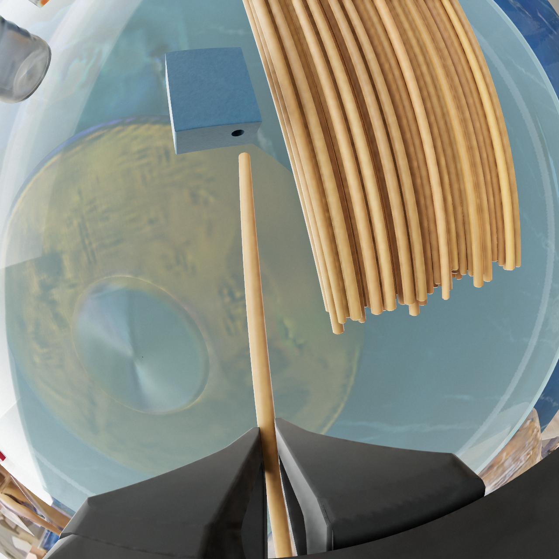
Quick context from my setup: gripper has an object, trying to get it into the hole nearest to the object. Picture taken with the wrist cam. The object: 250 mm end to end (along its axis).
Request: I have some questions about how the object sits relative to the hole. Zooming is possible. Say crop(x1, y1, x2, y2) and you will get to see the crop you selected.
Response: crop(190, 100, 310, 220)
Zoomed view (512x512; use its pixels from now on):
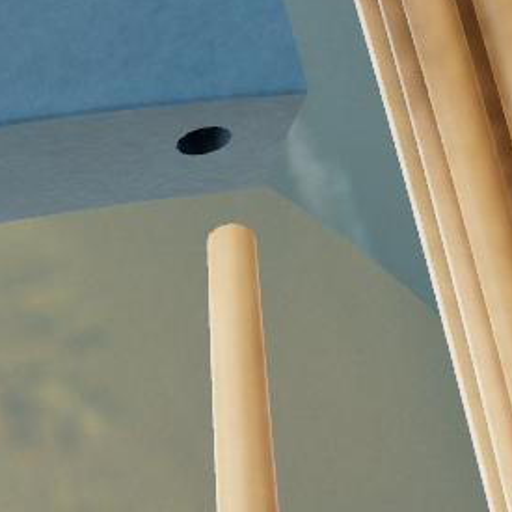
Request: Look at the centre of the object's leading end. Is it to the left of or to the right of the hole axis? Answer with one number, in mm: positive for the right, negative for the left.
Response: 0.5
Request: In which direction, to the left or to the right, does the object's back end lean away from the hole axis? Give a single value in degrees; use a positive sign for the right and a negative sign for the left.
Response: -8
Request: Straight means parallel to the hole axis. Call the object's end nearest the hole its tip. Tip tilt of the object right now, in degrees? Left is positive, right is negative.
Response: -8°
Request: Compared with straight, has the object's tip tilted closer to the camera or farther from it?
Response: Farther from the camera.
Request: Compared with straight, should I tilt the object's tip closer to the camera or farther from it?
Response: Closer to the camera.
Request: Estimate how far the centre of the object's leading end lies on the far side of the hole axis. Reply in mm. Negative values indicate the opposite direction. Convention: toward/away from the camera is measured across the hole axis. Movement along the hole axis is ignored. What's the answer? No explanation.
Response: -4.1
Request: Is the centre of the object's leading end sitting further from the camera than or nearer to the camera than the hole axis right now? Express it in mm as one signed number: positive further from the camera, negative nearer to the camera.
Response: -4.1
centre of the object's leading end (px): (231,234)
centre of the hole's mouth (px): (204,141)
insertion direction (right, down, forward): [-0.24, -0.97, -0.04]
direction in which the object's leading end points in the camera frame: [-0.10, -0.96, 0.26]
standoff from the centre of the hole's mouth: 14.7 mm
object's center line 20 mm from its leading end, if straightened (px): (272,400)
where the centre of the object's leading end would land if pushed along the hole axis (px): (204,123)
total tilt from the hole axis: 19°
